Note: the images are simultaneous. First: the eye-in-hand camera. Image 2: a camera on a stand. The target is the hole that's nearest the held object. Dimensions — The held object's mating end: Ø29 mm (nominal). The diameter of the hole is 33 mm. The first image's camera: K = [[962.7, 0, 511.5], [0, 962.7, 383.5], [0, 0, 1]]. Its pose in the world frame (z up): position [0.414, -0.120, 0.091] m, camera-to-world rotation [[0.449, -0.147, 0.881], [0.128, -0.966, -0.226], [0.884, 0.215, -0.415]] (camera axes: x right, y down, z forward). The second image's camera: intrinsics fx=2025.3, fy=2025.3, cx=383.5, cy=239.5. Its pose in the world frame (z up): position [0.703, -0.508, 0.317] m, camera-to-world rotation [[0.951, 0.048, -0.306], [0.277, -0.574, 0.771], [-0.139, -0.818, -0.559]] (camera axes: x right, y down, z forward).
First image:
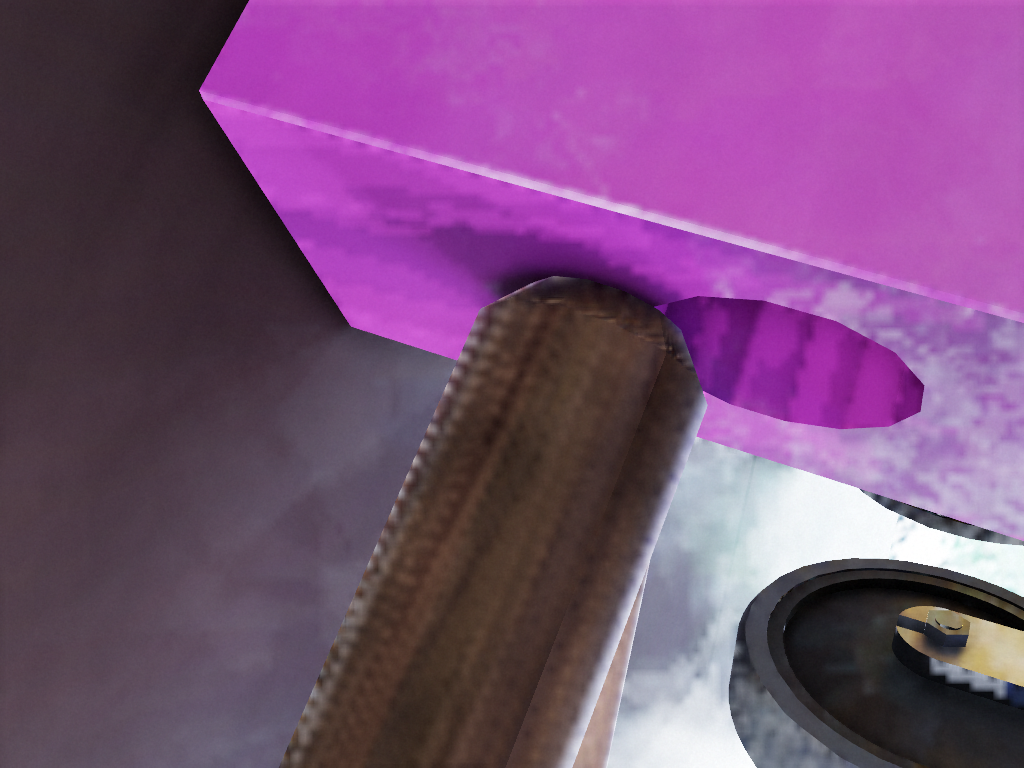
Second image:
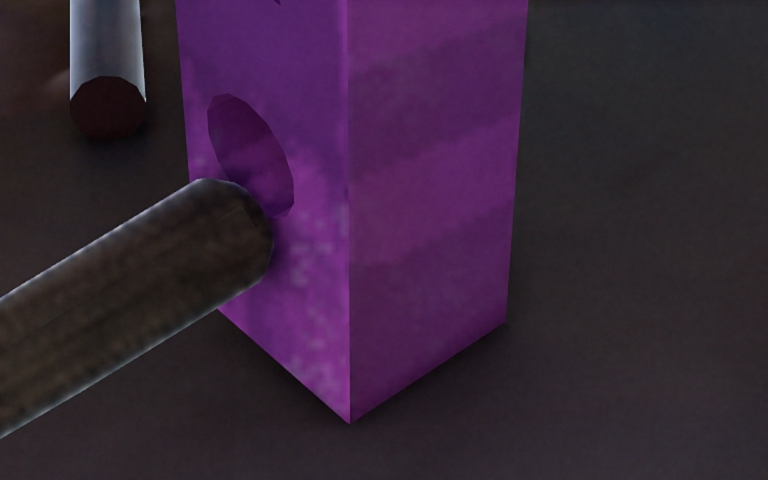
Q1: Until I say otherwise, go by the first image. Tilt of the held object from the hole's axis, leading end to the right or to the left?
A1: Right
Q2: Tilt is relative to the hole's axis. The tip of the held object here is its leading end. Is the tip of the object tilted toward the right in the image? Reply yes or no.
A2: yes
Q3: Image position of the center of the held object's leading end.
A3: (606, 320)
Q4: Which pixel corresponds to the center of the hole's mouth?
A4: (775, 368)
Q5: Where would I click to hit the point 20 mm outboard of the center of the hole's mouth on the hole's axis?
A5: (725, 529)
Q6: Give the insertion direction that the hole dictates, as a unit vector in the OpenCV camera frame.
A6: [0.35, -0.89, 0.29]
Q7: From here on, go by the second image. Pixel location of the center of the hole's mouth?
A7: (249, 156)
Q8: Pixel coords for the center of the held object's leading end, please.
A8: (248, 218)
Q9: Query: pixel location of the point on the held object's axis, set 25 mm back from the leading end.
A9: (165, 268)
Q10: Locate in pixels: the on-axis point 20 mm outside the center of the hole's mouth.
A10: (182, 194)
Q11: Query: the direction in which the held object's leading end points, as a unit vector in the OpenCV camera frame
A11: [0.75, -0.48, 0.46]
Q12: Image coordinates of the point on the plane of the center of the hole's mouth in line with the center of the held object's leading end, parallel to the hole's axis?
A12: (250, 217)
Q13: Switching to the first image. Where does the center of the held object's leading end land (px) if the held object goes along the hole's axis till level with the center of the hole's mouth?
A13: (608, 315)
